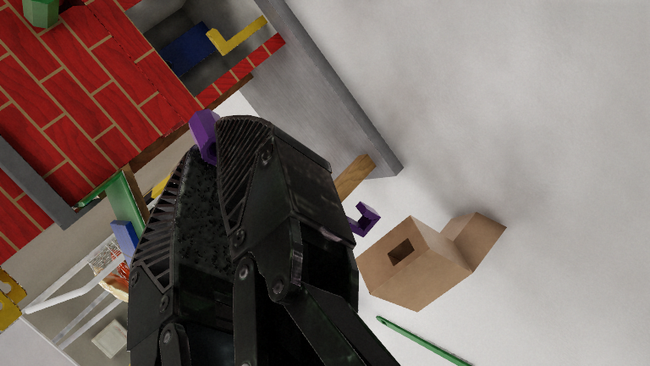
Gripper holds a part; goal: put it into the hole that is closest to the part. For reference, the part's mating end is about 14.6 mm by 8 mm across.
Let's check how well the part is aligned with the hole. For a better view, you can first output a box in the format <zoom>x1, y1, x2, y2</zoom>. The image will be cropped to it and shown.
<zoom>330, 170, 460, 300</zoom>
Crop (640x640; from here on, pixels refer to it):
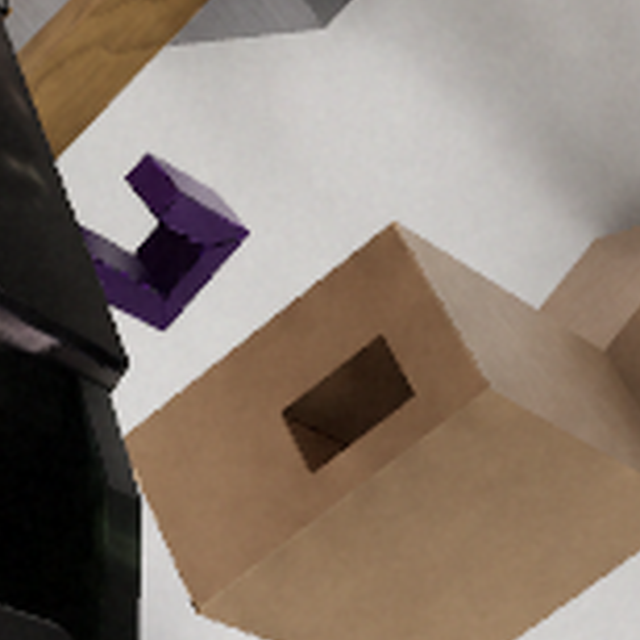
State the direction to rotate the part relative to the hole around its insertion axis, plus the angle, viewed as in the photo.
clockwise, 11°
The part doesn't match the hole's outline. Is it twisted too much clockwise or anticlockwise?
anticlockwise
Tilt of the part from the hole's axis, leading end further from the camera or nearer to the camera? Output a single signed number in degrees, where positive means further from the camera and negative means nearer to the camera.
-4
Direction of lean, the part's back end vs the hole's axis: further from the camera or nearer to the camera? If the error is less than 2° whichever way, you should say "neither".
Further
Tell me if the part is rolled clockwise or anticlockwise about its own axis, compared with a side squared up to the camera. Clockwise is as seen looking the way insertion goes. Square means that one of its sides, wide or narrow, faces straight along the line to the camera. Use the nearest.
Clockwise
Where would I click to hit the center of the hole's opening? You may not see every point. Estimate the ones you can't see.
[346, 404]
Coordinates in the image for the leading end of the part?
[191, 262]
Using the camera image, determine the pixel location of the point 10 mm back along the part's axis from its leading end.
[132, 230]
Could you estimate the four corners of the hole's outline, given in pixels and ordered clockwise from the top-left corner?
[279, 412], [381, 333], [416, 395], [311, 475]
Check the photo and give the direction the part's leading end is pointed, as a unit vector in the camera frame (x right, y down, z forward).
[0.67, 0.39, 0.63]
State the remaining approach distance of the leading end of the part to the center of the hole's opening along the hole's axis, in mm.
34.9 mm
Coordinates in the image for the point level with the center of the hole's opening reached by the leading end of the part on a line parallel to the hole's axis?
[360, 355]
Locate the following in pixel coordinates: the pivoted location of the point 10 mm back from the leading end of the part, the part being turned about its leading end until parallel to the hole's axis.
[137, 233]
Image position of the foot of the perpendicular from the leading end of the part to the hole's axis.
[175, 316]
